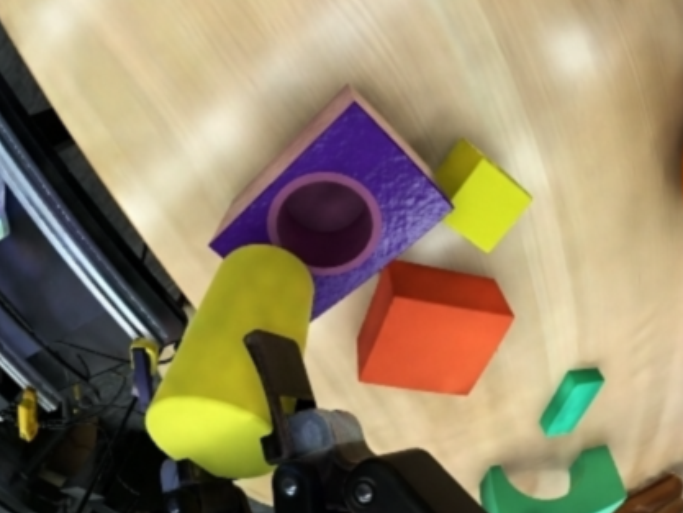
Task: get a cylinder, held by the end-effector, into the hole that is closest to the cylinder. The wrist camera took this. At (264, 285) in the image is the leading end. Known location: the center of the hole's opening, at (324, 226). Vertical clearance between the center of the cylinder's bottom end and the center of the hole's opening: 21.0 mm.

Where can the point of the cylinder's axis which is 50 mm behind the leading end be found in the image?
(235, 377)
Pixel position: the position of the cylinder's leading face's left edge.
(217, 276)
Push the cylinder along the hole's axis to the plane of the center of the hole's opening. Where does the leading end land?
(271, 258)
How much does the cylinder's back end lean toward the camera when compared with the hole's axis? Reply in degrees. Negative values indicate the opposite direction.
-1
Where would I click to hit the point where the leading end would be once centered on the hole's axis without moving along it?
(323, 251)
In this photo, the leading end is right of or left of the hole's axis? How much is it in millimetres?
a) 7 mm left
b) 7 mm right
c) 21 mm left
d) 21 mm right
c
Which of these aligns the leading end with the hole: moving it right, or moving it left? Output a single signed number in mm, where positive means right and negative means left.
21
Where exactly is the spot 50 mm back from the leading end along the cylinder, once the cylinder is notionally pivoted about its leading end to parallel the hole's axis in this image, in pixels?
(241, 375)
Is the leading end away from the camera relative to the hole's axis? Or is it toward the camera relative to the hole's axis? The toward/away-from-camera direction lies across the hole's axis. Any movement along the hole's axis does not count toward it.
away
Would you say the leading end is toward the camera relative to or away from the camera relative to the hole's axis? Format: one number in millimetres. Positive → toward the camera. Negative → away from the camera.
-19
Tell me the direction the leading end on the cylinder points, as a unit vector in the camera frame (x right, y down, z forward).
[0.22, -0.43, 0.88]
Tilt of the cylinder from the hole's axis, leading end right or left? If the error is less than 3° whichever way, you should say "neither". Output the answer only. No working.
neither
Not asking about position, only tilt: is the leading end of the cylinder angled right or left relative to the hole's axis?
right
